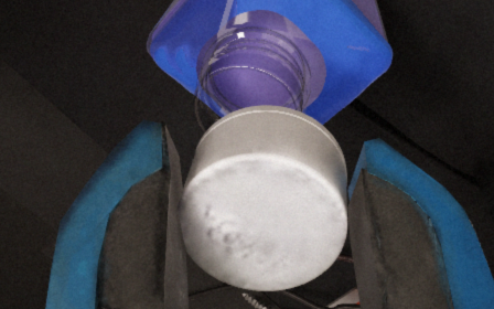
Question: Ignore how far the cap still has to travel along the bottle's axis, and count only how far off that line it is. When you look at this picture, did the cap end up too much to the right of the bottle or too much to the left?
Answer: right
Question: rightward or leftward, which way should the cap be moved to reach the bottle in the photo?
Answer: leftward
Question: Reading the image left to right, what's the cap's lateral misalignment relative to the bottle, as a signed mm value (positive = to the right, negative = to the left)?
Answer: +9 mm
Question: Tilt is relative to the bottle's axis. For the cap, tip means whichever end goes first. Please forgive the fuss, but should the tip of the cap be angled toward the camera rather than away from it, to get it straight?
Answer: Yes
